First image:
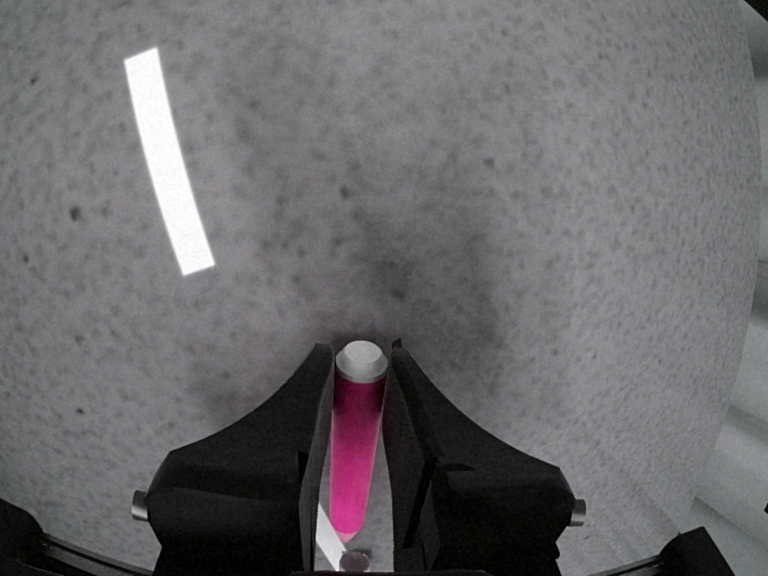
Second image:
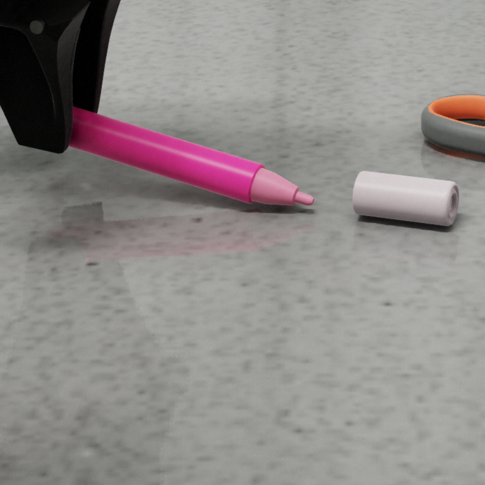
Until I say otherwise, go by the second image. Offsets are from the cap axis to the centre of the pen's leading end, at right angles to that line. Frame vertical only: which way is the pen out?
Toward the bottom
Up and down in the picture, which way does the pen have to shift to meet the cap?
Up
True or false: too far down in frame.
True
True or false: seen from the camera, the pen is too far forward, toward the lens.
True
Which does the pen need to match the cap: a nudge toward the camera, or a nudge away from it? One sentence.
It needs a nudge away from the camera.
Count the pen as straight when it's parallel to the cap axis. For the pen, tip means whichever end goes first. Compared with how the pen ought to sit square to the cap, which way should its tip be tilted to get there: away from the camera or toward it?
Toward it
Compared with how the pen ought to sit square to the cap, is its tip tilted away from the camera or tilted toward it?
Away from the camera
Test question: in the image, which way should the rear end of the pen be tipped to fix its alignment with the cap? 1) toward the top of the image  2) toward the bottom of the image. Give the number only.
2
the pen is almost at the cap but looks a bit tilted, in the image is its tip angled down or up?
its tip is angled down.
